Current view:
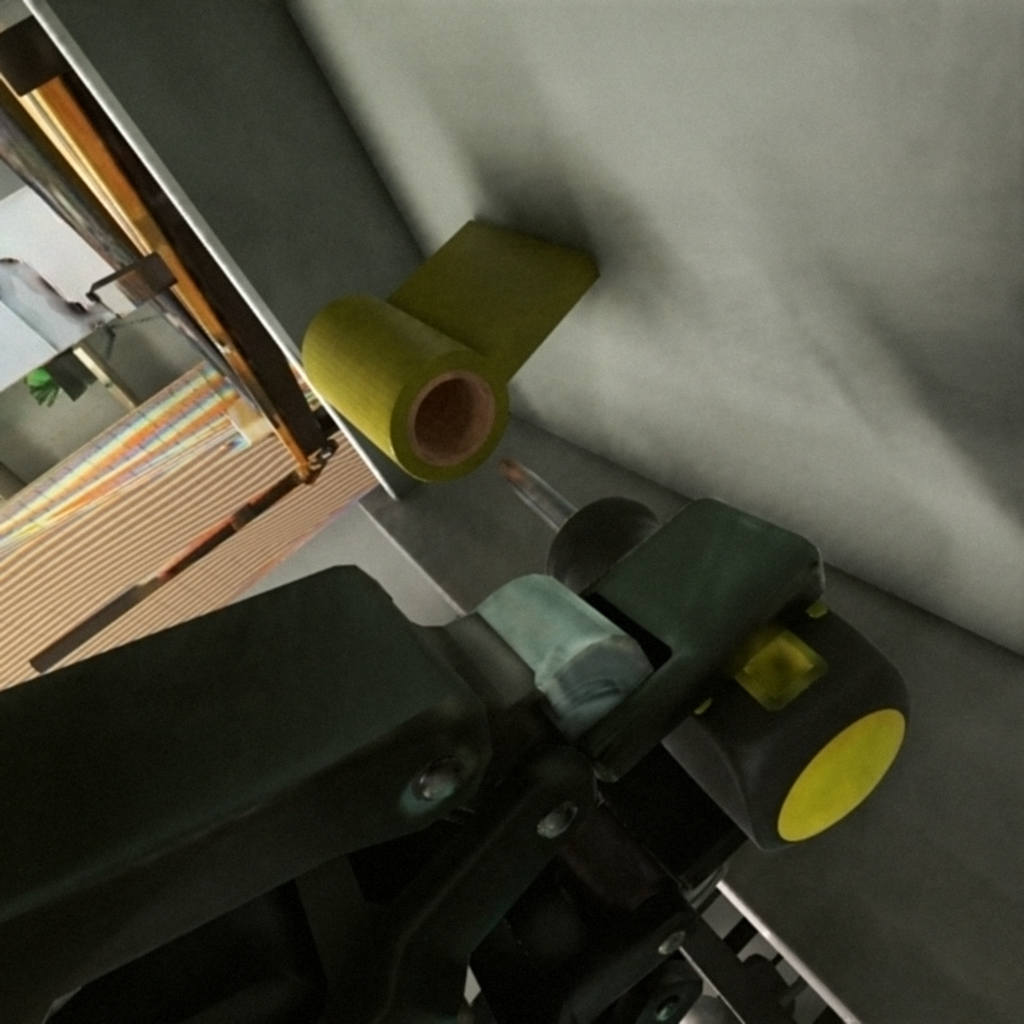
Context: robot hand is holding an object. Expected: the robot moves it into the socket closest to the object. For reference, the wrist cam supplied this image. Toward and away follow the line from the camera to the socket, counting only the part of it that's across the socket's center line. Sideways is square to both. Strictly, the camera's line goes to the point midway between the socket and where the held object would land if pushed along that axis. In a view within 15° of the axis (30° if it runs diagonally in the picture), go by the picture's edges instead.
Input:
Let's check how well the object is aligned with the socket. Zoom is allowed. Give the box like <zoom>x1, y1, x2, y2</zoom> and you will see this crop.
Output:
<zoom>390, 340, 740, 690</zoom>
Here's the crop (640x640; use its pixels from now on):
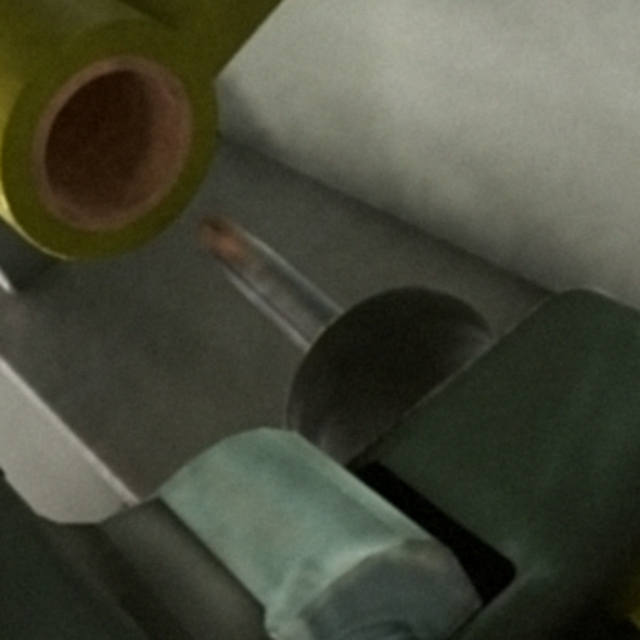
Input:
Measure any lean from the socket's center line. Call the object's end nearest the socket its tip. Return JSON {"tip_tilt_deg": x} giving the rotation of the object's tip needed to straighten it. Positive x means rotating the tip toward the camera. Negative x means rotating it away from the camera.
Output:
{"tip_tilt_deg": 5}
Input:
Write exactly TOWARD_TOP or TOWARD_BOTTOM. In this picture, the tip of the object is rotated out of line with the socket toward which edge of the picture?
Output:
TOWARD_TOP
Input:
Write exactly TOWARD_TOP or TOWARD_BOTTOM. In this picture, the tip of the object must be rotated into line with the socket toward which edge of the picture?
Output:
TOWARD_BOTTOM
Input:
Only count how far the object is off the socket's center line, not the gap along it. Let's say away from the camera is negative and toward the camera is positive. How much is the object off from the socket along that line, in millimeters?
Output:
-12 mm
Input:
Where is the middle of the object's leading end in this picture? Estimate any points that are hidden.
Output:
(201, 219)
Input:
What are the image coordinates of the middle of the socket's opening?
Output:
(114, 145)
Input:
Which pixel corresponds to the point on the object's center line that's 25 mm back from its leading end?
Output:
(298, 310)
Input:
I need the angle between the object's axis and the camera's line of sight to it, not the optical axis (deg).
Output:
37
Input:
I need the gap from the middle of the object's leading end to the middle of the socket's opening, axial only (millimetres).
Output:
8
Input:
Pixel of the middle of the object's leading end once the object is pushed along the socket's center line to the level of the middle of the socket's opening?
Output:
(166, 194)
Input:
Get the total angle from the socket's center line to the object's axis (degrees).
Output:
7
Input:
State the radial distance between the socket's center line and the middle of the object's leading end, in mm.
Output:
12
